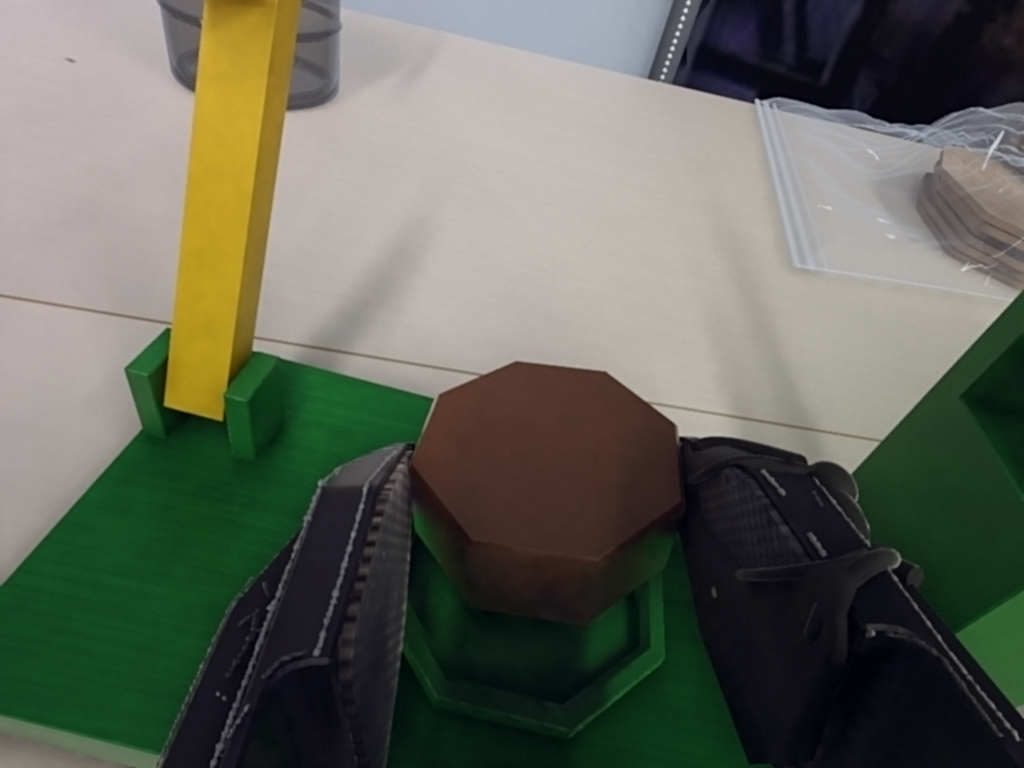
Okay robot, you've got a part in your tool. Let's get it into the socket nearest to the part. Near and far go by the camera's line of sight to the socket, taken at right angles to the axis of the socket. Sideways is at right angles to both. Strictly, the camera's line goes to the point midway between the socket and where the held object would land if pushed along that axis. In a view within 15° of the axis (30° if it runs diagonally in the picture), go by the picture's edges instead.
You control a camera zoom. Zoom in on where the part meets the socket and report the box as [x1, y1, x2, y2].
[260, 208, 820, 768]
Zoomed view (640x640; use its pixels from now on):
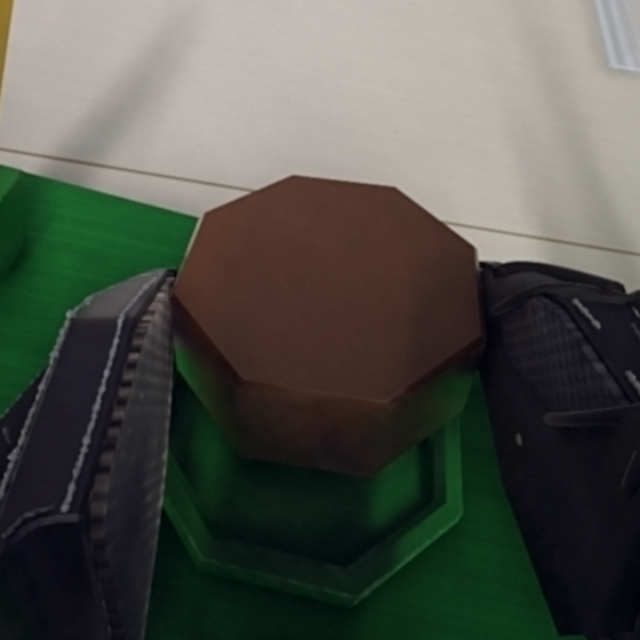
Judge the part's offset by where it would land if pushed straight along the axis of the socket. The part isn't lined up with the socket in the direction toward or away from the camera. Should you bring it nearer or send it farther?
Nearer
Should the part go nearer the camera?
Yes
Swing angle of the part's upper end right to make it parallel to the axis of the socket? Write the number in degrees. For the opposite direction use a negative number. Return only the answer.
10
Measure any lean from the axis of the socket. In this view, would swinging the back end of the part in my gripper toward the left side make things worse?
Yes
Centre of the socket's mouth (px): (306, 408)
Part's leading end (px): (323, 345)
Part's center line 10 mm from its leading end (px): (327, 304)
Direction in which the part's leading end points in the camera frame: [-0.03, 0.77, 0.64]
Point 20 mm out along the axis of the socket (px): (335, 338)
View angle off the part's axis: 38°
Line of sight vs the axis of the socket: 33°
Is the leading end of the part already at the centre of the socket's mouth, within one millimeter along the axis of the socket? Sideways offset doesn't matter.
No
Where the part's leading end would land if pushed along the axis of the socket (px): (309, 380)
